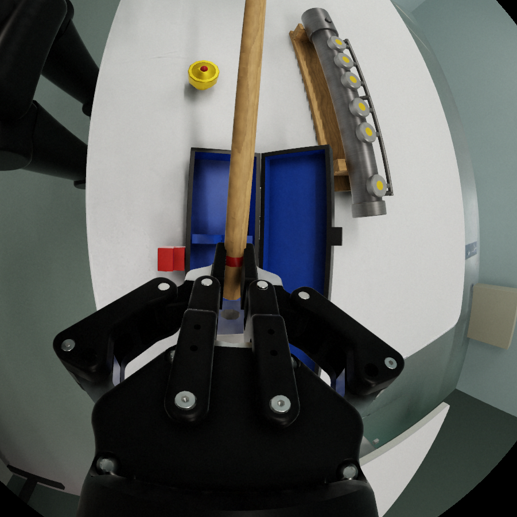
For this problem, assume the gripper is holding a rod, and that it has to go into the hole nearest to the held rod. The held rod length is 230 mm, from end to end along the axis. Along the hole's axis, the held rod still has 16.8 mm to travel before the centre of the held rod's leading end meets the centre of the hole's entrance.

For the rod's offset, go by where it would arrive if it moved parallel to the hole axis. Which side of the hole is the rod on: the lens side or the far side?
the lens side
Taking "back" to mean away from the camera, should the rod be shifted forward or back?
back
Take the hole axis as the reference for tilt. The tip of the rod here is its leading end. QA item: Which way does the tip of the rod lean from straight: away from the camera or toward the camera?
The tip leans 3.5° away from the camera.
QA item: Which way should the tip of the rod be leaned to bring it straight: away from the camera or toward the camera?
The tip should be leaned 3.5° toward the camera.
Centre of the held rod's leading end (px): (231,295)
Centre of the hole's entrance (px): (230,314)
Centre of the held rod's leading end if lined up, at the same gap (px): (231,292)
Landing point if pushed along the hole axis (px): (230,317)
